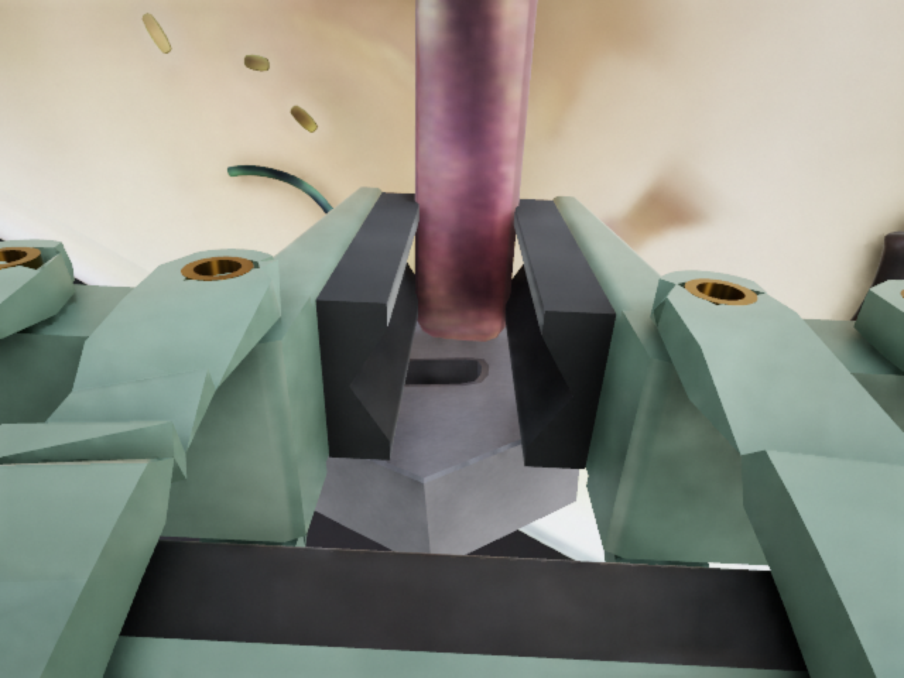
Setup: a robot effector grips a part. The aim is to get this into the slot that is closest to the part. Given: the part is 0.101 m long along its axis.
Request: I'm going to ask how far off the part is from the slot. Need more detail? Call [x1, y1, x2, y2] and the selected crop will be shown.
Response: [180, 0, 720, 540]
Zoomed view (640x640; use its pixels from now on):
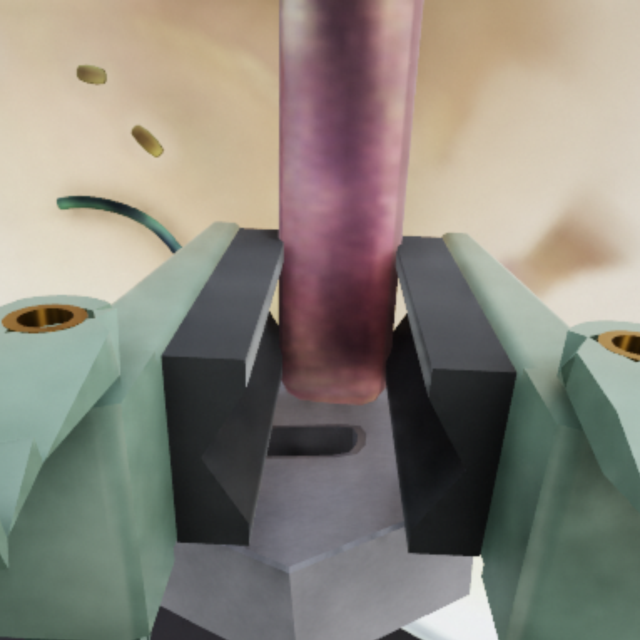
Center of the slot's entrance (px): (303, 440)
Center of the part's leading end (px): (336, 398)
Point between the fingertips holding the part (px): (337, 301)
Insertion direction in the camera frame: [0.04, 0.88, 0.48]
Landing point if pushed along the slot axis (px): (337, 438)
